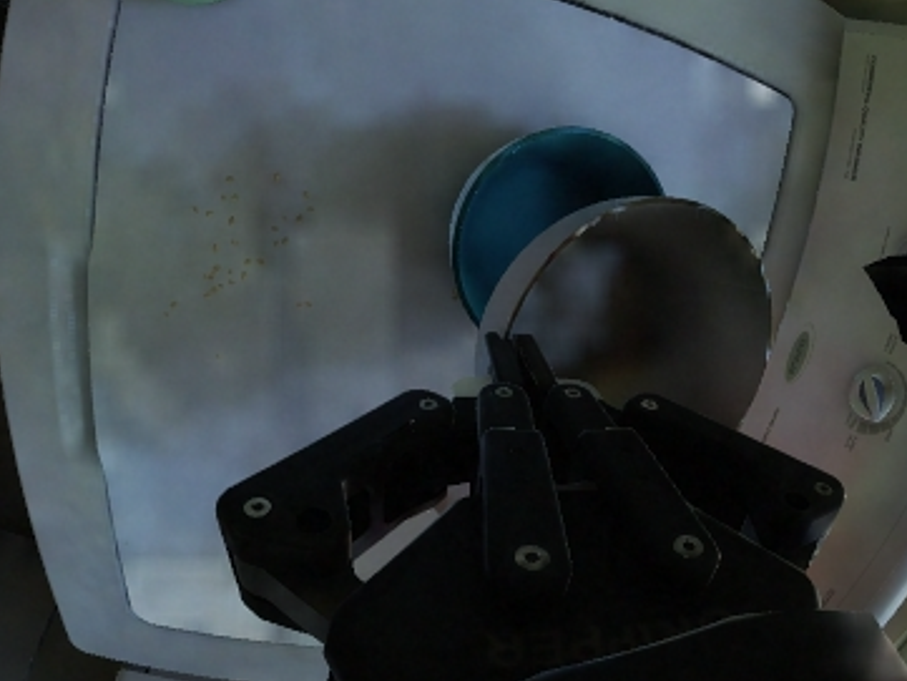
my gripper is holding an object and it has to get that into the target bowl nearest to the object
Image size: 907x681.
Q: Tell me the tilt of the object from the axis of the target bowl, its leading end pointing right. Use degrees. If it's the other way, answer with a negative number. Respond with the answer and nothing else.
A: 0

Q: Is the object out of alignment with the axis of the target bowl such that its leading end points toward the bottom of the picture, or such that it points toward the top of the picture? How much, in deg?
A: 4° down

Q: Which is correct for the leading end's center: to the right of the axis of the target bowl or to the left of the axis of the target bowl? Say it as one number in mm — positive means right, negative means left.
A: -5.4

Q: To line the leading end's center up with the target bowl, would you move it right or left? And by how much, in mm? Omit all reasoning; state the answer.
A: 5.4 mm right

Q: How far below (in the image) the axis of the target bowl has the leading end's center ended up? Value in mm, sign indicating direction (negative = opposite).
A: 23.1
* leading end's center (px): [581, 317]
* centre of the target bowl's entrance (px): [571, 250]
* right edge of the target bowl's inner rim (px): [667, 250]
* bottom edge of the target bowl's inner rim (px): [560, 357]
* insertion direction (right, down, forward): [-0.12, -0.33, 0.94]
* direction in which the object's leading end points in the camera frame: [-0.12, -0.27, 0.96]
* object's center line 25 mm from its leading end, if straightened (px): [607, 339]
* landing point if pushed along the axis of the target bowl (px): [557, 296]
